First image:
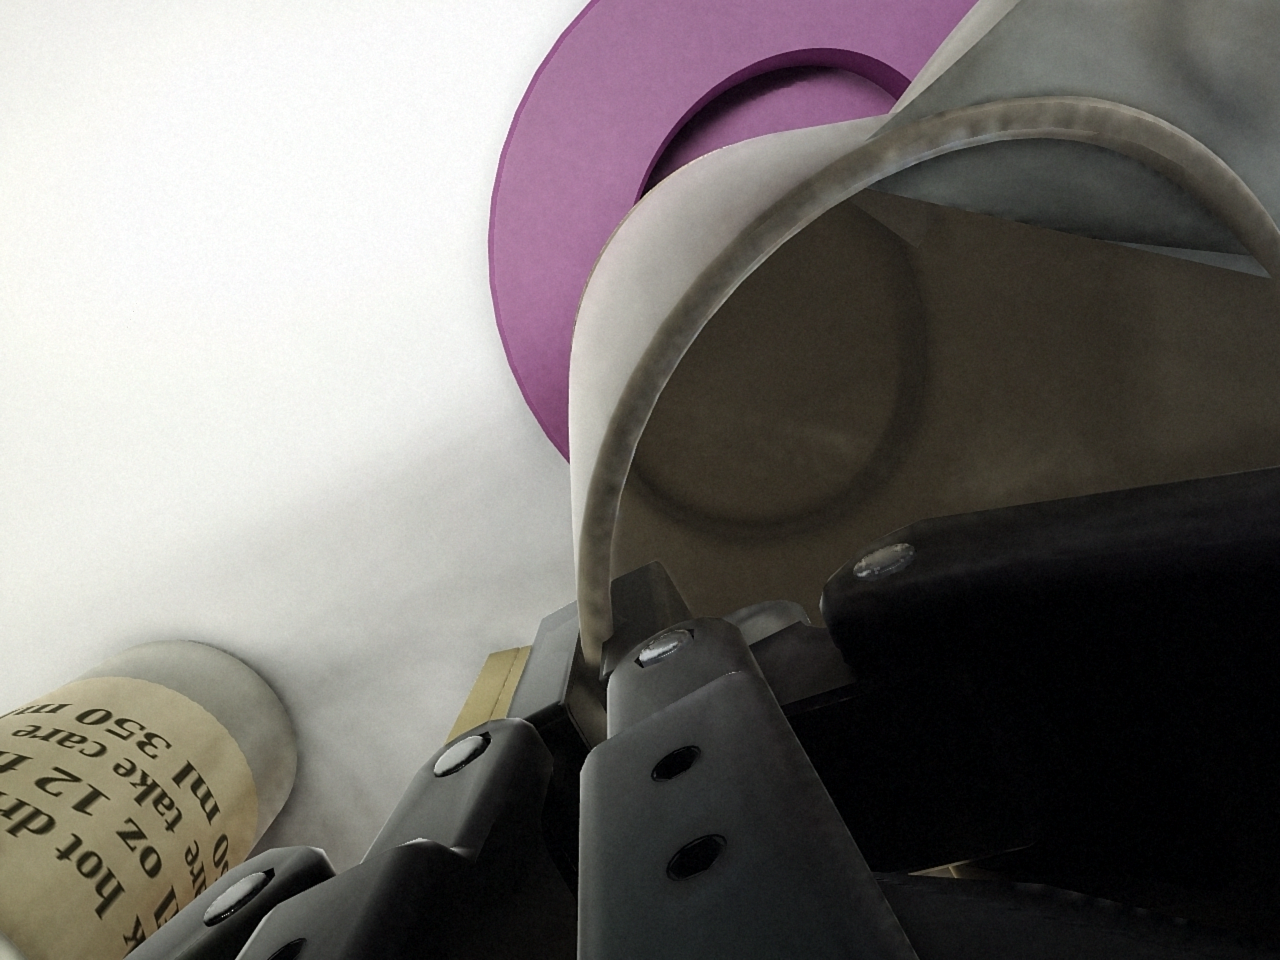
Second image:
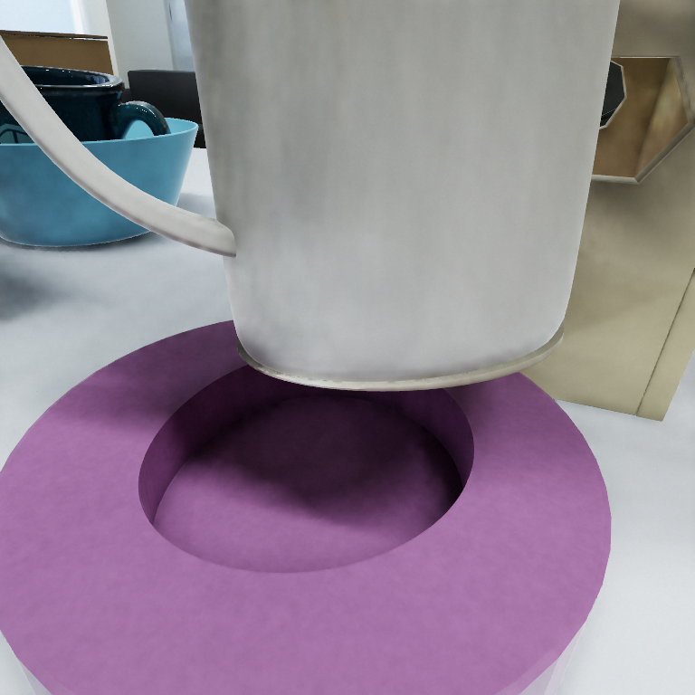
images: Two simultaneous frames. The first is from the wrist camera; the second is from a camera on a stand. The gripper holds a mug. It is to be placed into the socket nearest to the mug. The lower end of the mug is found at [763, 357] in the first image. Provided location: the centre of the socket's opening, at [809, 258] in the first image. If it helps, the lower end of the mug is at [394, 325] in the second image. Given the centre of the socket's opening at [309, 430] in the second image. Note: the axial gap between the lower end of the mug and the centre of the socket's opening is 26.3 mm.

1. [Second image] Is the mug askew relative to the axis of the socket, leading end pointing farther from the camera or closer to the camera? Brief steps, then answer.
If it were straight, the mug would be seen about 63° from end-on
It's seen about 73° from end-on
Its rear end leans 73 - 63 = 10° farther from the camera, so its leading end points closer to the camera
Answer: closer

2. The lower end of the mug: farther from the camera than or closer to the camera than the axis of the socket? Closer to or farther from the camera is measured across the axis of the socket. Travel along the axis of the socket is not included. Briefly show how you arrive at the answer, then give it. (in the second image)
Leading end at [394, 325], socket at [309, 430]
Gap along the axis ≈ 26.3 mm
Pushed straight in, it lands at [387, 409]
Its miss has a component of 23.5 px farther from the camera
Scale that way ≈ 2.29 px/mm
Offset = 23.5 / 2.29 = 10.3 mm
Answer: farther

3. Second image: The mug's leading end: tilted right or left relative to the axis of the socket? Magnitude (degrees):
right, 3°

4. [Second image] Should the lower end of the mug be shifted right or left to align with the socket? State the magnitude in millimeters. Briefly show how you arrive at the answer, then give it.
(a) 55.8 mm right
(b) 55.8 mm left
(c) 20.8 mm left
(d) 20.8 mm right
Leading end at [394, 325], socket at [309, 430]
Gap along the axis ≈ 26.3 mm
Pushed straight in, it lands at [387, 409]
Its miss has a component of 77.3 px right
Scale that way ≈ 3.71 px/mm
Offset = 77.3 / 3.71 = 20.8 mm
Answer: c
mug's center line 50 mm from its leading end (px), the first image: [837, 424]
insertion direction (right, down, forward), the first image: [0.03, -0.21, 0.98]
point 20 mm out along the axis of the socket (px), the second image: [308, 365]
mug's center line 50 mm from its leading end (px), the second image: [395, 107]
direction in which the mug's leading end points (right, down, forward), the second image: [0.02, 0.94, 0.33]
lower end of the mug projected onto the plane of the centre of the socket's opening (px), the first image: [753, 347]

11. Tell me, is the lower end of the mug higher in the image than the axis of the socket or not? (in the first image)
no

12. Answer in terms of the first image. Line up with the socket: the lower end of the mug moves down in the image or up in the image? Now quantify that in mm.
up, 19.8 mm

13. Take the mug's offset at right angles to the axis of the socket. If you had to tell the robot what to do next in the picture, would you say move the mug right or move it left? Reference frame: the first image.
I'd say move it right.

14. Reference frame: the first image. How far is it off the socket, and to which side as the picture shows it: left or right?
12.2 mm to the left
